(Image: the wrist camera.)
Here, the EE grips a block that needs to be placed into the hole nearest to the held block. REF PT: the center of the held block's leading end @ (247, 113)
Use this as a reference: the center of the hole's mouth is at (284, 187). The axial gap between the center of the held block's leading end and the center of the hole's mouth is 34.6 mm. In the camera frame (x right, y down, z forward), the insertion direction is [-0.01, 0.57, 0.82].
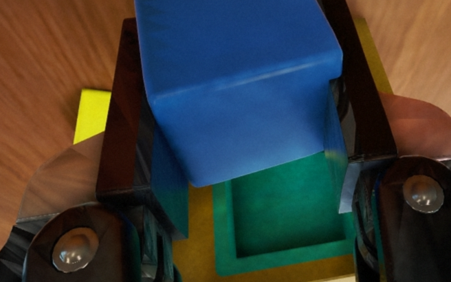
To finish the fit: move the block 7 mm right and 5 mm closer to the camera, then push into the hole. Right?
No. Turn the block 8.8 degrees clockwise, as seen from its tail end. Then make that move, and push it straight in.
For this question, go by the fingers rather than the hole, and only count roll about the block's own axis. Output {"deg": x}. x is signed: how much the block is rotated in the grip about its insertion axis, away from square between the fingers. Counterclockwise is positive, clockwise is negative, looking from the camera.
{"deg": 9.1}
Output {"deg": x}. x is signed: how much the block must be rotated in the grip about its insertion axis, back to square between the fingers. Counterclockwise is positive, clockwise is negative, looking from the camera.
{"deg": -9.1}
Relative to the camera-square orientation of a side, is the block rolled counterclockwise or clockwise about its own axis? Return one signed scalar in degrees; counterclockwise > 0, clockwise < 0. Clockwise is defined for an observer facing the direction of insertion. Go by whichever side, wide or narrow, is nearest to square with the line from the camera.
5.1
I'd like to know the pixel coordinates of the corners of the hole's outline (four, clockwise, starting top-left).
(222, 143), (329, 127), (356, 237), (229, 259)
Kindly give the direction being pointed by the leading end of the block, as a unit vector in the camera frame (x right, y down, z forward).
[0.00, 0.59, 0.81]
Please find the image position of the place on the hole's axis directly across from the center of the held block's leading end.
(280, 126)
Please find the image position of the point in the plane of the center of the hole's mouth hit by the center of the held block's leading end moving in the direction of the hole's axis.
(259, 176)
